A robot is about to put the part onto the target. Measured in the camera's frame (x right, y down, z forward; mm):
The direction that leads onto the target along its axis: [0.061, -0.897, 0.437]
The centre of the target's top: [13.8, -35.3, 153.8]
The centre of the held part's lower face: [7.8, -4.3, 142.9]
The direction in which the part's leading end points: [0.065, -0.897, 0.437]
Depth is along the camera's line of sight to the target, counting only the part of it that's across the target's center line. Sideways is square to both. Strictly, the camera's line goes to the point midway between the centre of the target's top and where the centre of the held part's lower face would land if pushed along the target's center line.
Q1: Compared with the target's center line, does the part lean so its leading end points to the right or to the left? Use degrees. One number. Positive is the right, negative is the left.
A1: 0.3
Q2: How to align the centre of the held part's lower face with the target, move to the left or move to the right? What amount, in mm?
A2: right, 4 mm
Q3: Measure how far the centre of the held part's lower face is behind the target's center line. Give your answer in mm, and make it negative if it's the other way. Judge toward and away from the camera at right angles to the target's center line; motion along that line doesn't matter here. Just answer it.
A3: 4
